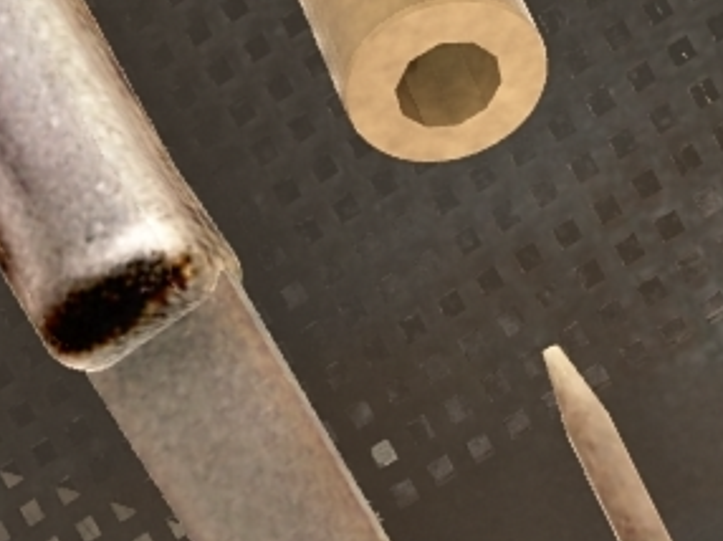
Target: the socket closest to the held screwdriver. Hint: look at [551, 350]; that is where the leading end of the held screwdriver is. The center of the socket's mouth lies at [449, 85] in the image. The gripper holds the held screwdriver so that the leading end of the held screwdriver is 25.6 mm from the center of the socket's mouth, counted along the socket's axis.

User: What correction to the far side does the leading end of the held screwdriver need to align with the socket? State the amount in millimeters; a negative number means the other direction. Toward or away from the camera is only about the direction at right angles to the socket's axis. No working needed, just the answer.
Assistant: -8
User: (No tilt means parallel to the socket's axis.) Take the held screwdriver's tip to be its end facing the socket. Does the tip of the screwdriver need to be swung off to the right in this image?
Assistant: Yes.
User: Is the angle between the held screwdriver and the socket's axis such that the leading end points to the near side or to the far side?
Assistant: Near side
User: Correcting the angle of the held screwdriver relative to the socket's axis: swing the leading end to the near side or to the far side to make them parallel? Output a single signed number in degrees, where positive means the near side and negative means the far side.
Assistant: -9
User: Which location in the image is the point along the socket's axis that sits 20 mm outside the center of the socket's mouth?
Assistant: [522, 248]
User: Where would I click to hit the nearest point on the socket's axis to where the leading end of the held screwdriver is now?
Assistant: [544, 296]
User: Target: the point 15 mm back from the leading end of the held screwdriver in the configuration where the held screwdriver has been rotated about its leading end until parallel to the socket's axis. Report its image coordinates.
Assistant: [610, 483]
